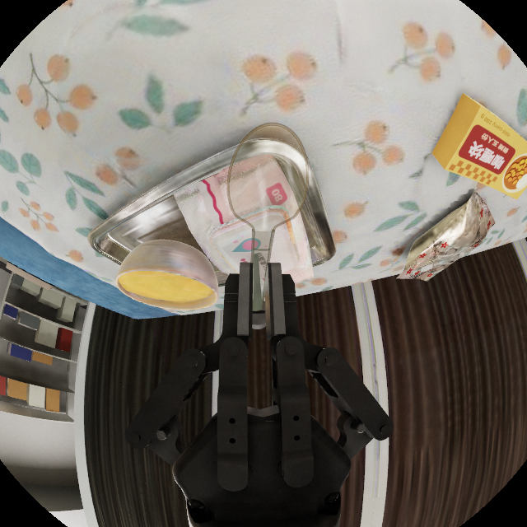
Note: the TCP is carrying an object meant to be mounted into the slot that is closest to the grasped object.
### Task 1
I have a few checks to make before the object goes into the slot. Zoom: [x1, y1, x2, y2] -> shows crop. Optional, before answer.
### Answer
[210, 260, 310, 360]
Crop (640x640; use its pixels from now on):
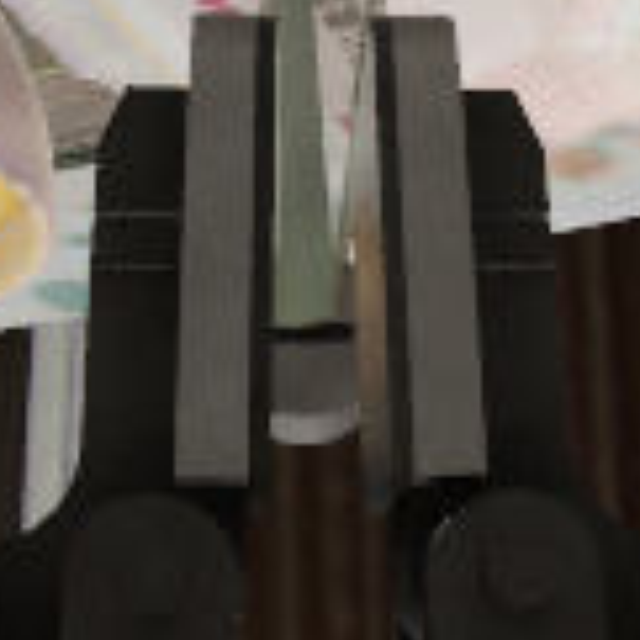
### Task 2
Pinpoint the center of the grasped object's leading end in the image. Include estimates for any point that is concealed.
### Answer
(290, 324)
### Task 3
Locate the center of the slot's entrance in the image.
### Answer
(308, 332)
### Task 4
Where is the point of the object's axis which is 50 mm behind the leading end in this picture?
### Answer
(313, 92)
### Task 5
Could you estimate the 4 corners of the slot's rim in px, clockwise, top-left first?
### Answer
(259, 323), (356, 321), (357, 341), (259, 343)
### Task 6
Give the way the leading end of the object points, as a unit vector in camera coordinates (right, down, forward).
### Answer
[-0.07, 0.58, 0.81]
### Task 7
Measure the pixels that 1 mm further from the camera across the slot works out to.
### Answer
8.2
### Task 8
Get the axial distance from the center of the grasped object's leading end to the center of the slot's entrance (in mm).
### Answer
1.6 mm
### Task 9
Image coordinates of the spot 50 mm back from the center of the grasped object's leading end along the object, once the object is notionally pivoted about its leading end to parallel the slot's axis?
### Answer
(307, 152)
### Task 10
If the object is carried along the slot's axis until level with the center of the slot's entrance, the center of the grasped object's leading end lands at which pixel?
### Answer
(290, 328)
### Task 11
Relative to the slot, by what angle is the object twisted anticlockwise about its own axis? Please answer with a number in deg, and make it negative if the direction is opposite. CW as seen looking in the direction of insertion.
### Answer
-1
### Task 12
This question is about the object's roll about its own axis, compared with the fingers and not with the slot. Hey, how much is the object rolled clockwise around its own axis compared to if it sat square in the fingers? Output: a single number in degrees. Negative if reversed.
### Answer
0
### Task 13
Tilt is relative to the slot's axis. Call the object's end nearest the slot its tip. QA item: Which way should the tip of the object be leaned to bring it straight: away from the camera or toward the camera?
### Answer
The tip should be leaned 7° away from the camera.
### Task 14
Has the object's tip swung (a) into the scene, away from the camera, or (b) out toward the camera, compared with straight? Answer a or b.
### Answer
b
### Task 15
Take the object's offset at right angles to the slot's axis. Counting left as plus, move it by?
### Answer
-2.1 mm
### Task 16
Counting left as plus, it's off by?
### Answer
2.1 mm
